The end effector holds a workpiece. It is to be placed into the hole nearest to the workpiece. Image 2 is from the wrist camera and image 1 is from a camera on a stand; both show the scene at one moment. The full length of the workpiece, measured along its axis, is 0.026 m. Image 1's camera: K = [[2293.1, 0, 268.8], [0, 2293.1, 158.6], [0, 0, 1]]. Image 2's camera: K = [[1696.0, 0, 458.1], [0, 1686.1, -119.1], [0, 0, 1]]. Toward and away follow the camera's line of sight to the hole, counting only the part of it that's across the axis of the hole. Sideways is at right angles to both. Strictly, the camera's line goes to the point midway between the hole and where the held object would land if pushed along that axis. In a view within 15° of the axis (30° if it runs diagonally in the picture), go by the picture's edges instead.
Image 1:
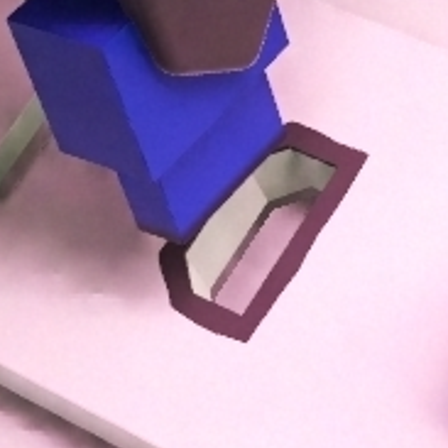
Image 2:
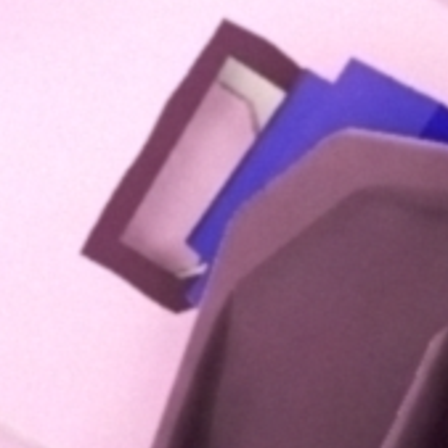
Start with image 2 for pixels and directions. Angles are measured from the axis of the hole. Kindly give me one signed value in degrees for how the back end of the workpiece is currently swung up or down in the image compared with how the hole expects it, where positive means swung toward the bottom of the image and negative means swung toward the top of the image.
+18°
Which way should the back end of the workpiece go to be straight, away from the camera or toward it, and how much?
Away from the camera, 4 degrees.
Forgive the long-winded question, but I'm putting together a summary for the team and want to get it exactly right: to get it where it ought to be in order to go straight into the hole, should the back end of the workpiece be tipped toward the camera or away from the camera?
Away
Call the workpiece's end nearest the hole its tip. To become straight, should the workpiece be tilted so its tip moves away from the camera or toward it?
It should be tilted so its tip moves toward the camera.
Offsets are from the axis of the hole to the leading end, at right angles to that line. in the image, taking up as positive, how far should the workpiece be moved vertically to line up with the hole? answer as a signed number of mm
+1.2 mm
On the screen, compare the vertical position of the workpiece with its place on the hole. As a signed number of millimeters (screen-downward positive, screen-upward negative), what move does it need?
-1.2 mm
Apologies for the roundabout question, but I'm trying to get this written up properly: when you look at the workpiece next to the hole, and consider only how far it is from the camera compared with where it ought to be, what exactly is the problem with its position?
It's too far from the camera
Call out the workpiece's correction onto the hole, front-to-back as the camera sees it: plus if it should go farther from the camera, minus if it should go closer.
-2.1 mm
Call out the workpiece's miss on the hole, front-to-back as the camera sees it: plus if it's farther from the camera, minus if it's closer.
+2.1 mm
